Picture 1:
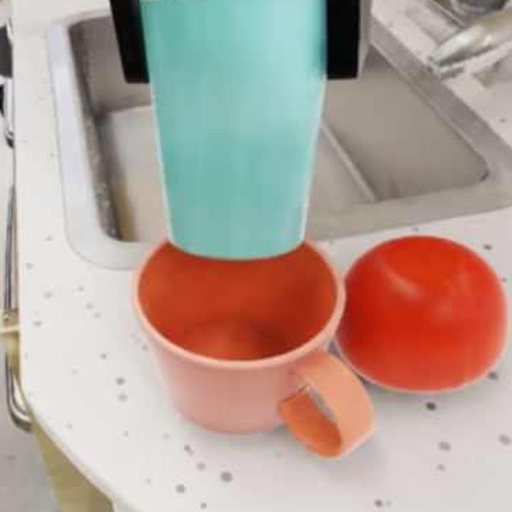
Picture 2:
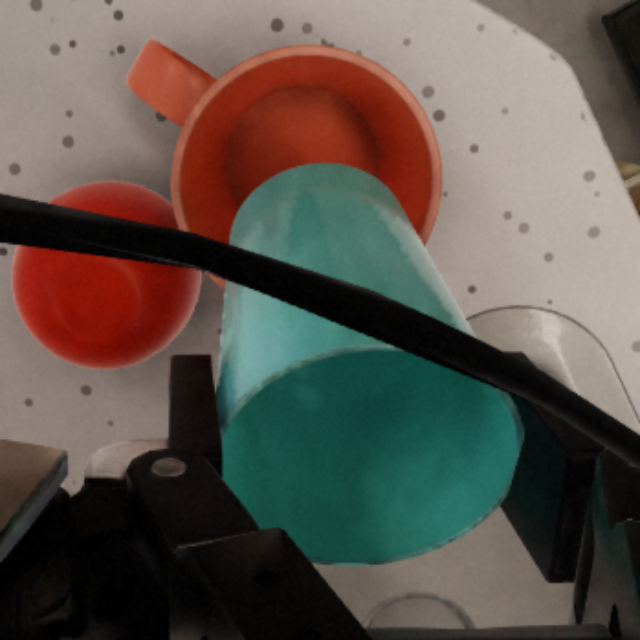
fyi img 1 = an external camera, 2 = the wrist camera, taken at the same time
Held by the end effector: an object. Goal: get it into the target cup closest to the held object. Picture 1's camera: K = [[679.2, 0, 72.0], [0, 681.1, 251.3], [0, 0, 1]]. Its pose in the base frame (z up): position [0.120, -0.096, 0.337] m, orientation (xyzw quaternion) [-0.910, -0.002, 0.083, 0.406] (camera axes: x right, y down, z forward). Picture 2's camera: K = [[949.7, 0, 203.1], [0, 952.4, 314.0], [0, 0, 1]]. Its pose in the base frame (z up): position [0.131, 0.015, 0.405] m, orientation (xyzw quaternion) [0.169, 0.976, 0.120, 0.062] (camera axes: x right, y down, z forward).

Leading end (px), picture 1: (234, 239)
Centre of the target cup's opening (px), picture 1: (234, 283)
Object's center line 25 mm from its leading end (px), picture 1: (235, 151)
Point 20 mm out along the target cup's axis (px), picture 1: (234, 229)
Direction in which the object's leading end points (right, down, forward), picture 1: [0.06, 0.94, 0.32]
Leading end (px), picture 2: (317, 239)
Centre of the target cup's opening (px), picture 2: (305, 185)
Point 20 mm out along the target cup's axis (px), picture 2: (307, 198)
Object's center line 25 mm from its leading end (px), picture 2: (332, 311)
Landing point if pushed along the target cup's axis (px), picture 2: (316, 233)
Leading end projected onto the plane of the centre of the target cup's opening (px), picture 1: (234, 258)
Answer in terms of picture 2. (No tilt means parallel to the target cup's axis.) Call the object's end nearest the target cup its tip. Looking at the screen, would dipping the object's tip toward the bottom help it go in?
Yes
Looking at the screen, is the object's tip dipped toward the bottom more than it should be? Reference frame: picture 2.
No
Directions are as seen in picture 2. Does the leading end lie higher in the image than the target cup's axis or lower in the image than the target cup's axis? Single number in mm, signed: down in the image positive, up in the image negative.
10.2
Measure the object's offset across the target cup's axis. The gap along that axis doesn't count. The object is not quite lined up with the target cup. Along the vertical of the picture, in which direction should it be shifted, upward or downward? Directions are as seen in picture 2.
Upward
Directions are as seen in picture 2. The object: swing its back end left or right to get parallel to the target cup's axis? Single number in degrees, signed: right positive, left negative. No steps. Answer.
-5
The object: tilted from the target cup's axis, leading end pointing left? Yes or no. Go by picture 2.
Yes
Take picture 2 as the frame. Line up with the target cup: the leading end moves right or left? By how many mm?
2.7 mm left
